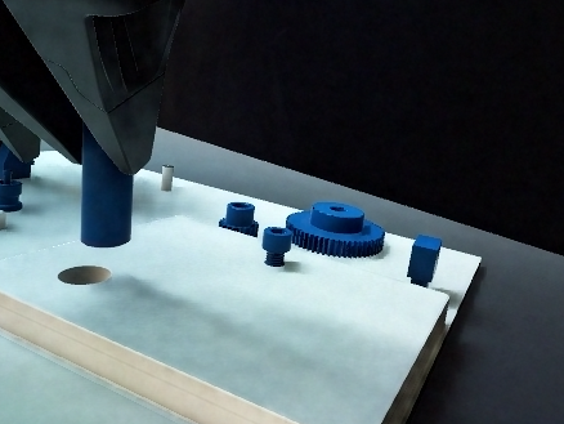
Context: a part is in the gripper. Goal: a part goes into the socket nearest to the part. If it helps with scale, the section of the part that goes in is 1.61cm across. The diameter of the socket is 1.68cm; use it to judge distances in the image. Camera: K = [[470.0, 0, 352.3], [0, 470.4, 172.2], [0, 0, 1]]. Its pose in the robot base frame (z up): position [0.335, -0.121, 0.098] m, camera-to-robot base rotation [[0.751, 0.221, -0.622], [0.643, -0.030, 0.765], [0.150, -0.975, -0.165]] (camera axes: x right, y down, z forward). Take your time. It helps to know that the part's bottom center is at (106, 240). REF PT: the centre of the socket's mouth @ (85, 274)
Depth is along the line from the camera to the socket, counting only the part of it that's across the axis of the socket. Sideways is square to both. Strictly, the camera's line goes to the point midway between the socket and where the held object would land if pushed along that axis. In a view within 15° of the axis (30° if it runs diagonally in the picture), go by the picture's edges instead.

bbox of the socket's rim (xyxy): [57, 265, 111, 284]
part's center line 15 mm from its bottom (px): (107, 199)
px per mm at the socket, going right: 3.2
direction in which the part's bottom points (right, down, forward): [-0.14, 0.97, 0.20]
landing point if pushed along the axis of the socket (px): (103, 276)
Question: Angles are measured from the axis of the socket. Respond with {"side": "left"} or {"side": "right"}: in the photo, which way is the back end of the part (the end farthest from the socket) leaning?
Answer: {"side": "left"}
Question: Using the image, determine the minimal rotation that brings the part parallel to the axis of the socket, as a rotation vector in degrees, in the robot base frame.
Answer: [-2, -1, 0]
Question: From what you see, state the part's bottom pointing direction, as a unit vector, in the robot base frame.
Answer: [-0.01, 0.03, -1.00]
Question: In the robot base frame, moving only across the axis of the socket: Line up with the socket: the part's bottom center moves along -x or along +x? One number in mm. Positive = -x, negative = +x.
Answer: 4.4
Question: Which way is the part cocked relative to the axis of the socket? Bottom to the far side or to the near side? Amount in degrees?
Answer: far side, 1.4°
